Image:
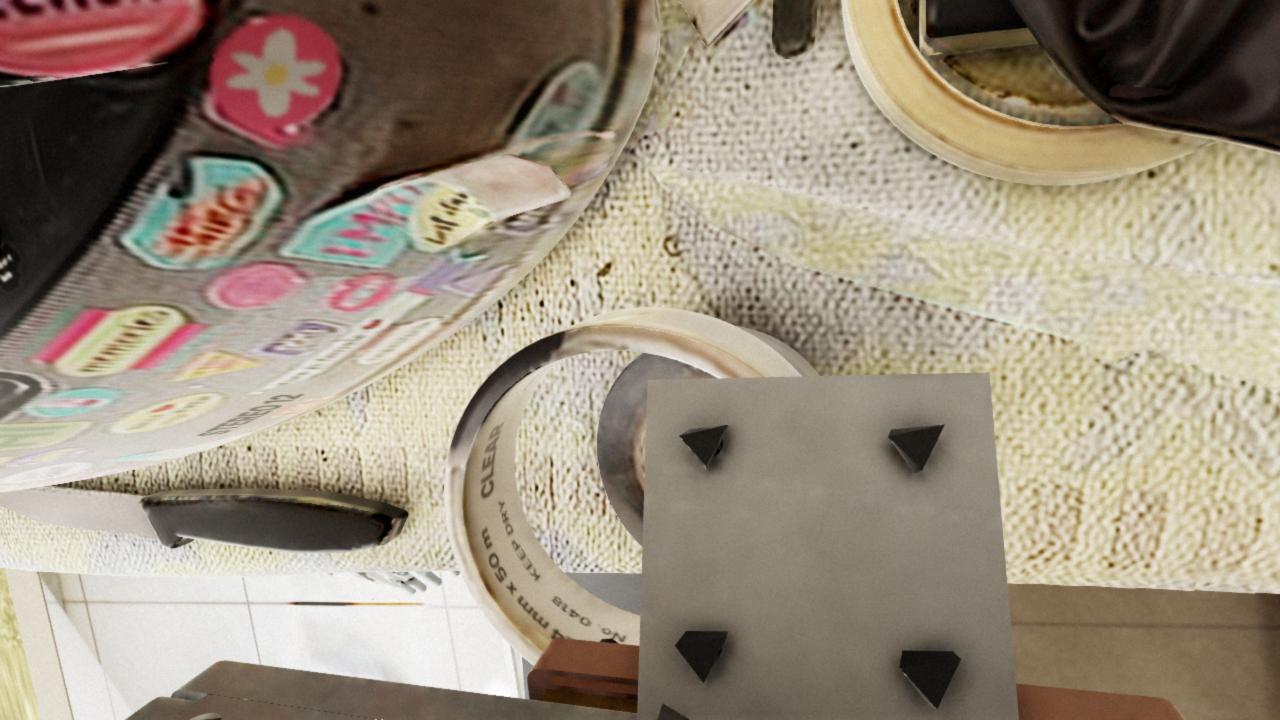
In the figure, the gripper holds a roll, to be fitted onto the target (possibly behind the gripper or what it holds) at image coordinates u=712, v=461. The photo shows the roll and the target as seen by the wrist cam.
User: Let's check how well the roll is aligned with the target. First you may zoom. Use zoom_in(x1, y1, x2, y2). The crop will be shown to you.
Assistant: zoom_in(470, 200, 990, 720)
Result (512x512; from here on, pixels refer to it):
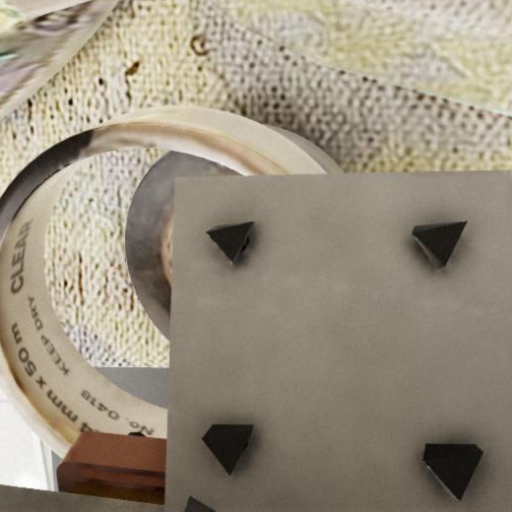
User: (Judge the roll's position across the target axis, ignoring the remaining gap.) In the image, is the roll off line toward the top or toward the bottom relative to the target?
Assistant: Toward the bottom
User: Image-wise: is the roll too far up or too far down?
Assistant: Too far down
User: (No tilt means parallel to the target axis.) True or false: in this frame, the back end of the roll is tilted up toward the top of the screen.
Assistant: False
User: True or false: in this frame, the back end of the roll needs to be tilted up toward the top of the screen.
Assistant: True
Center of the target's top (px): (238, 257)
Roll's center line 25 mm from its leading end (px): (157, 311)
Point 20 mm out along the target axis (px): (224, 279)
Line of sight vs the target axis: 19.4°
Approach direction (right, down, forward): [0.28, -0.13, 0.95]
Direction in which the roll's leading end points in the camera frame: [0.27, -0.18, 0.95]
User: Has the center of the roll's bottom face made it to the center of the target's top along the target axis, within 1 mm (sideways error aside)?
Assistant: No
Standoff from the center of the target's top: 12.0 mm
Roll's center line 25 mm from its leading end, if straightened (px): (155, 306)
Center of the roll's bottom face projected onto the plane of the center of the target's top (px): (194, 260)
